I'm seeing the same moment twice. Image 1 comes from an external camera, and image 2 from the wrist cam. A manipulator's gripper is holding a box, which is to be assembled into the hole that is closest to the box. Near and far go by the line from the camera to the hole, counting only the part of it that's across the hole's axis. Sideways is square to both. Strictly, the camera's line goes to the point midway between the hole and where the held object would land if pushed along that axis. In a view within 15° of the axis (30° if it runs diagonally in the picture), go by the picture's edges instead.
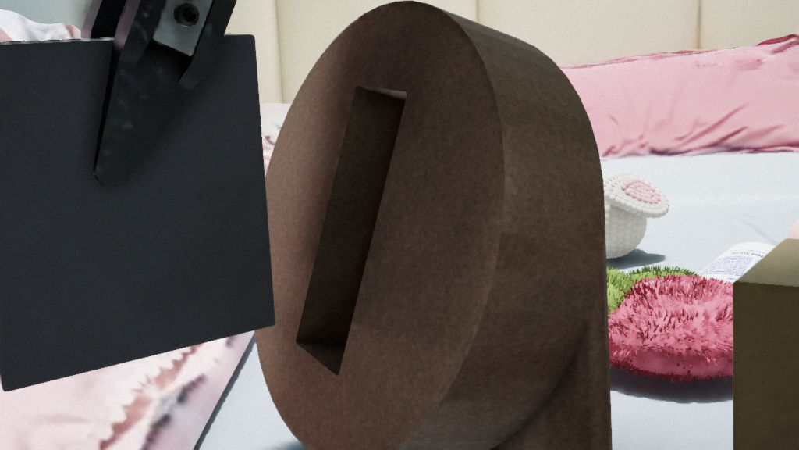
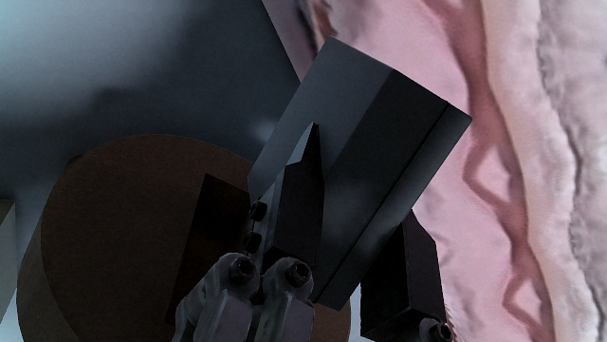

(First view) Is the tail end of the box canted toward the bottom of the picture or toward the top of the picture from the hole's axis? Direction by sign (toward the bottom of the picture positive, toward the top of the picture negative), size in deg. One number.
+18

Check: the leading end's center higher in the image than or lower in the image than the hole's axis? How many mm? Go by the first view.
higher, 7.9 mm

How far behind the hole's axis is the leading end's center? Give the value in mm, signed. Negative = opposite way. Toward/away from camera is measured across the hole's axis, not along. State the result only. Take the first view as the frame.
+13.1

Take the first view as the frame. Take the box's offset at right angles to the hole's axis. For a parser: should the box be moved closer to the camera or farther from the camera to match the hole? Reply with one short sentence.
It should be moved closer to the camera.

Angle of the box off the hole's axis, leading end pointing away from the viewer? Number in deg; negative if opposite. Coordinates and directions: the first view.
-1

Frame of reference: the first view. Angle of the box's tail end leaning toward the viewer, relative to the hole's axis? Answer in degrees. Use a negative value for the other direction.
-1

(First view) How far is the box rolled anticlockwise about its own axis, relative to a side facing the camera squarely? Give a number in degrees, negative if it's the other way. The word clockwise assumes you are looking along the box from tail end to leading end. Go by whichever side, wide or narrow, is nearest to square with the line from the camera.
-12
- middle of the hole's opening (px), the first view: (347, 225)
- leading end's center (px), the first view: (247, 178)
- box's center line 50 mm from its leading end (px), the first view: (59, 205)
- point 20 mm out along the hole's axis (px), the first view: (285, 214)
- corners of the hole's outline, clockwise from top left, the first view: (356, 85), (407, 91), (338, 376), (295, 342)
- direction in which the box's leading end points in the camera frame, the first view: [0.84, -0.16, 0.51]
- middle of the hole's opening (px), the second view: (220, 248)
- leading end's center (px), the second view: (284, 233)
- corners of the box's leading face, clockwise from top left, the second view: (246, 176), (300, 202), (339, 314), (260, 282)
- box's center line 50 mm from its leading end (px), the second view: (355, 119)
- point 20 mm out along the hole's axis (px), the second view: (244, 218)
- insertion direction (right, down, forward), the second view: [-0.54, 0.66, 0.51]
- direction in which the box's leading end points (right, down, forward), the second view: [-0.51, 0.83, 0.24]
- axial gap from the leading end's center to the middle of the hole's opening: 27.4 mm
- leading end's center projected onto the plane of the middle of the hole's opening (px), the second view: (249, 273)
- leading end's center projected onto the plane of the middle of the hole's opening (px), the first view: (331, 195)
